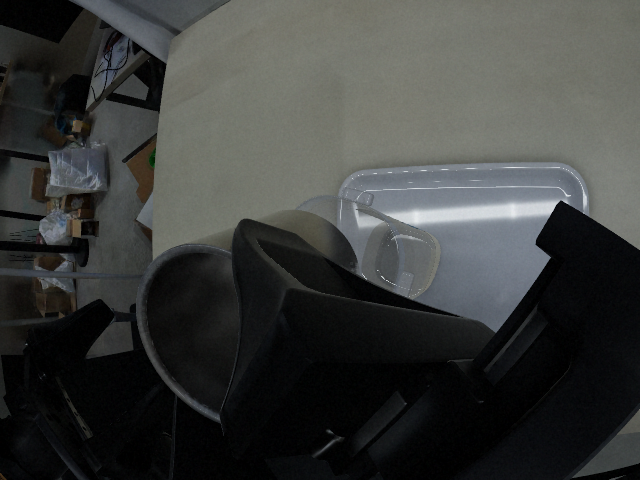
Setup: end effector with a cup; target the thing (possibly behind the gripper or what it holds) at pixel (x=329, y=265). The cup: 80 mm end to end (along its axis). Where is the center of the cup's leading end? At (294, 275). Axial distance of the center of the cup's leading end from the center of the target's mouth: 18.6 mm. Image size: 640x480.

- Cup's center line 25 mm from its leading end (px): (276, 291)
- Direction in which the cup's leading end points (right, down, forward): [0.27, -0.21, 0.94]
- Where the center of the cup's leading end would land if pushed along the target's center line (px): (313, 273)
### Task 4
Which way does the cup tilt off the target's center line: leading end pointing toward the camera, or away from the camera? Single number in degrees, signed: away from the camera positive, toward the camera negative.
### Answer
12
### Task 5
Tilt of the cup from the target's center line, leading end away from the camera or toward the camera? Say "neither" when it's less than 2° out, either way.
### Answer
Away
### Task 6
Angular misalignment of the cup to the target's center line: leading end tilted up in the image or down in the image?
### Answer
Up
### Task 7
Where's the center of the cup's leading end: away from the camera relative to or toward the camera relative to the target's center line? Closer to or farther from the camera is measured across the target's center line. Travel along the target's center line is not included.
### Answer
Away
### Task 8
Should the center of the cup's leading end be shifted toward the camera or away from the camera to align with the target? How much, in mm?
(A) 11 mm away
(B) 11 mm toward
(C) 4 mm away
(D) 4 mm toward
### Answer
B
